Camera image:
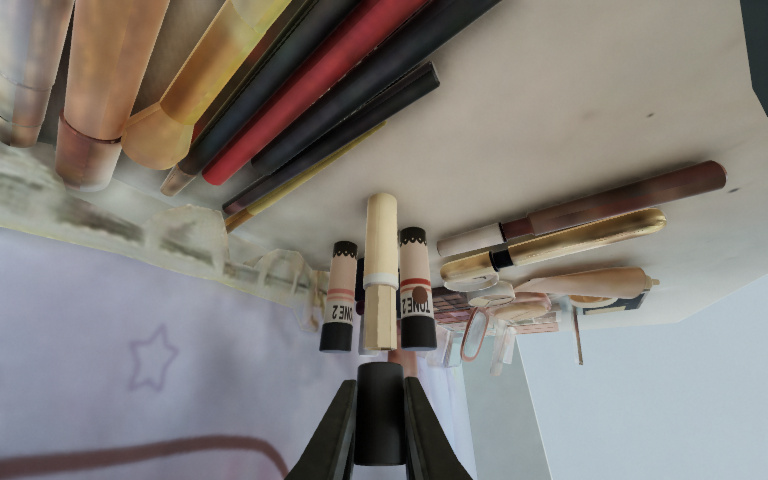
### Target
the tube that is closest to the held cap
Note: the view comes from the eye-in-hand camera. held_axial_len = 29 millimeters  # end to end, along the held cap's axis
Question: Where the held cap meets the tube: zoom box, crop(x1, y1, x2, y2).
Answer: crop(300, 320, 460, 480)
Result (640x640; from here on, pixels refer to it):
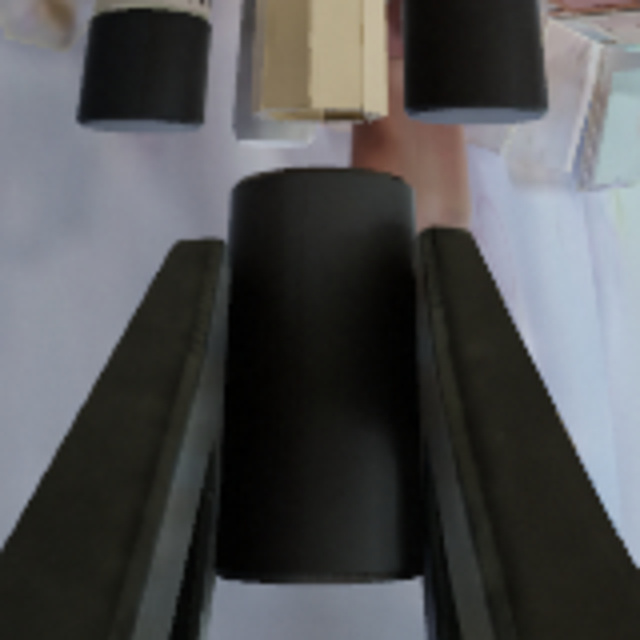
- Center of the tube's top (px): [318, 116]
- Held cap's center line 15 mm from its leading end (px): [321, 366]
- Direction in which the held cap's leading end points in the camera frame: [0.00, -0.78, 0.62]
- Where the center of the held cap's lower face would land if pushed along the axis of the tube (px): [323, 116]
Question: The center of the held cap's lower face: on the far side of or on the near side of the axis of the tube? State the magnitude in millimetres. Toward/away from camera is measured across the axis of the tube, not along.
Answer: Hard to tell from this view: somewhere between 13.0 mm to the near side and 2.0 mm to the far side. A closer look or another angle would help.
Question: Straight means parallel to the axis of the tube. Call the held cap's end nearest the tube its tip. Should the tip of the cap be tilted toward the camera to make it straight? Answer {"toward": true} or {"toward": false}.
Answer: {"toward": true}
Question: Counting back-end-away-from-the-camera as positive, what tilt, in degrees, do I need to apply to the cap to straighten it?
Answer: 8 degrees
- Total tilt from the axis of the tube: 8°
